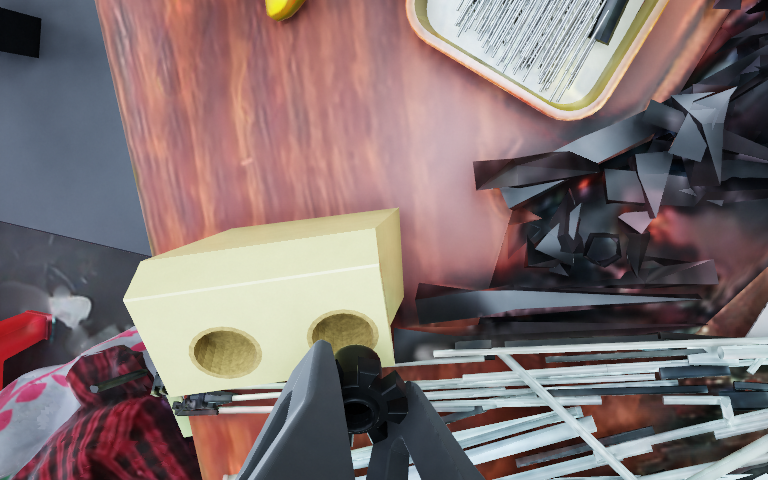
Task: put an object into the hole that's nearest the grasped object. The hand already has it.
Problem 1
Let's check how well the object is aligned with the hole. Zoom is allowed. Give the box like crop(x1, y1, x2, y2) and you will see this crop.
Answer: crop(250, 250, 460, 460)
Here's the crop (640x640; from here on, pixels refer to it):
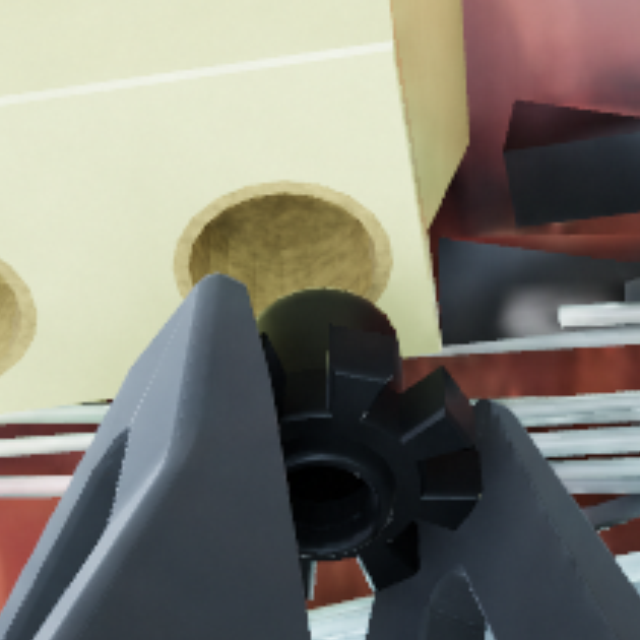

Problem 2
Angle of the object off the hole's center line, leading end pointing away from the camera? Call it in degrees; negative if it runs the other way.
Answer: 4

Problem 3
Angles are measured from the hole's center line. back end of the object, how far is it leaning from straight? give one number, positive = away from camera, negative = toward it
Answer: -4°

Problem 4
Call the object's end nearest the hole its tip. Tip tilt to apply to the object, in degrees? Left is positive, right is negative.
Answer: +2°

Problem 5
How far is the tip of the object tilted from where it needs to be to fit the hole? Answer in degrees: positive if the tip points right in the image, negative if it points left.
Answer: +2°

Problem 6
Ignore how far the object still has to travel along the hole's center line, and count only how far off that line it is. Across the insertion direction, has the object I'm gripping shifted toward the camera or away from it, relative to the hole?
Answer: It has shifted toward the camera.

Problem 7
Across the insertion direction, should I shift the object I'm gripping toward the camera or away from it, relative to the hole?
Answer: I should shift it away from the camera.

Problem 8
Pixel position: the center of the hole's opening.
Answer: (283, 265)

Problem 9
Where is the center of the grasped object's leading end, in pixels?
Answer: (322, 341)

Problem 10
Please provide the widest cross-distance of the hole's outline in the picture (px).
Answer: 188 px

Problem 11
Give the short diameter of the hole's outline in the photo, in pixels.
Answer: 138 px

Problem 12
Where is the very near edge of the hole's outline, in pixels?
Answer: (280, 192)

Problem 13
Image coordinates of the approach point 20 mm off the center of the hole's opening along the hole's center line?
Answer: (286, 424)

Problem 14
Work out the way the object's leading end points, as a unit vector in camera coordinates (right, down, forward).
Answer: [-0.04, -0.49, 0.87]

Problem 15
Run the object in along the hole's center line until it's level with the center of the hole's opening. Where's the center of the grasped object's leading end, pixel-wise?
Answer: (317, 245)

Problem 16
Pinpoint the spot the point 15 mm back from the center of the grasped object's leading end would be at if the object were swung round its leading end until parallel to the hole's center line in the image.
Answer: (328, 473)
